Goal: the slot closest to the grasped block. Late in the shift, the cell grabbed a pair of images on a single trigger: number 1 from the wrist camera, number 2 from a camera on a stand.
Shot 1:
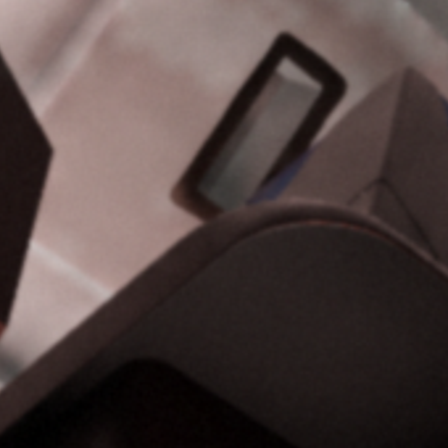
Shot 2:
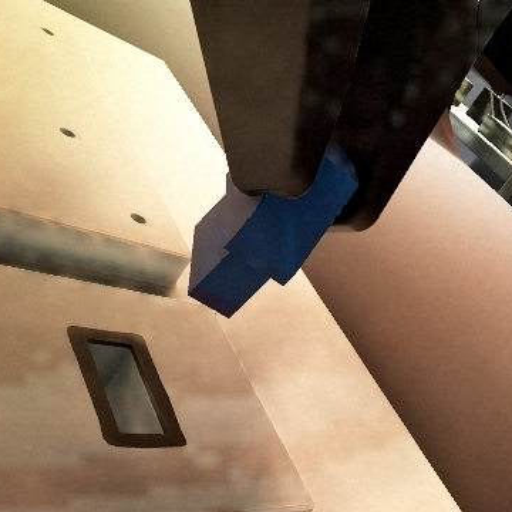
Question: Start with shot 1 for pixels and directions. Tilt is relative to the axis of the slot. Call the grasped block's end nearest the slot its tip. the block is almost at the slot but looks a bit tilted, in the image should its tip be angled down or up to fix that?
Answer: its tip should be angled up.

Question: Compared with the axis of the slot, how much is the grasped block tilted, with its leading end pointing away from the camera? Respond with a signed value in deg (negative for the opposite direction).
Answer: 4

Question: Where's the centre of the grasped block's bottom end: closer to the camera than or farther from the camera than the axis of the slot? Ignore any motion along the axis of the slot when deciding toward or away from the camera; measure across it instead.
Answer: closer

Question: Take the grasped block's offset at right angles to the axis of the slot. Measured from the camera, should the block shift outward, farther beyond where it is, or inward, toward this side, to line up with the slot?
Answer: Outward

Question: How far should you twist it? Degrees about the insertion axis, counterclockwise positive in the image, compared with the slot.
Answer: +21

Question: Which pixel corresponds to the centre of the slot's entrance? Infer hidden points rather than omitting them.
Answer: (262, 138)

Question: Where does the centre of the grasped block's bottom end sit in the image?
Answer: (323, 174)

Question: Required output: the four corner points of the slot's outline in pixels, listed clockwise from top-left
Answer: (285, 54), (328, 89), (239, 222), (194, 189)

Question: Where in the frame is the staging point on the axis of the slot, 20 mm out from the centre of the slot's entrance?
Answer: (346, 166)

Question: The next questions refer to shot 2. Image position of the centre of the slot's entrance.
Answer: (126, 385)

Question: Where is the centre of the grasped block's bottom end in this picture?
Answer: (211, 270)

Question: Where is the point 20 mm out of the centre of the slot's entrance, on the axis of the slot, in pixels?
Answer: (193, 286)

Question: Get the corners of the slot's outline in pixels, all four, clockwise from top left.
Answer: (85, 337), (132, 344), (169, 434), (119, 433)

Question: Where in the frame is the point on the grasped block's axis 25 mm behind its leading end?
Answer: (327, 152)

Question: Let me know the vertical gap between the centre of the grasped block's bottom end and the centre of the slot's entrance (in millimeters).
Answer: 22 mm

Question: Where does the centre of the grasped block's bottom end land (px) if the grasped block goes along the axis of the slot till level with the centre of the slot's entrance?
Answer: (140, 374)

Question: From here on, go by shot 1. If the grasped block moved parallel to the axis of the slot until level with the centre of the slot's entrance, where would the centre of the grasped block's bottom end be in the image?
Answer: (233, 143)

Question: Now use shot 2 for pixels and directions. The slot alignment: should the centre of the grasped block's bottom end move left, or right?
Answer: left

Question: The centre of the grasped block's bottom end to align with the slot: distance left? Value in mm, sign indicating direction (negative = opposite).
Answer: 1
